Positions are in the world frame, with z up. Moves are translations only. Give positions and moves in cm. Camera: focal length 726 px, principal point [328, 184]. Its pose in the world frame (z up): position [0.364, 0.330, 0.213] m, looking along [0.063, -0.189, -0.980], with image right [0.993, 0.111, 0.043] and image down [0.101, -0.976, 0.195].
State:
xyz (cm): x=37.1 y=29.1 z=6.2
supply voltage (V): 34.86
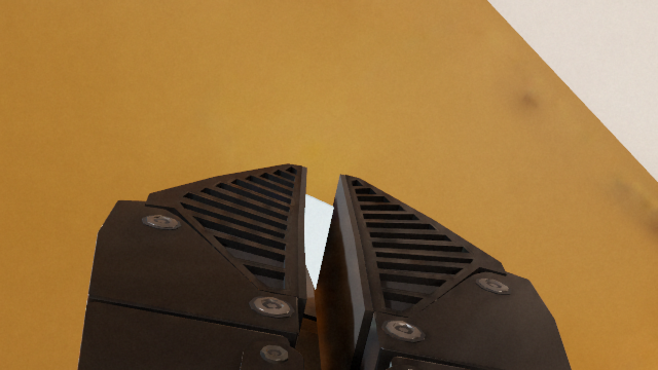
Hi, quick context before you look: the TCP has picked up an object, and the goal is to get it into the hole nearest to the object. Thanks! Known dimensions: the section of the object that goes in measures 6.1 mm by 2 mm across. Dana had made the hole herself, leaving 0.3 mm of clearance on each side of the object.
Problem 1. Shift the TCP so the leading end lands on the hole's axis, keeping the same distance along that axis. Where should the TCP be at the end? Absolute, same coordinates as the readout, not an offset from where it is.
x=37.1 y=29.1 z=6.2

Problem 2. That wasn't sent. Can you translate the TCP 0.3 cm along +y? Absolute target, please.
x=37.1 y=29.4 z=6.2
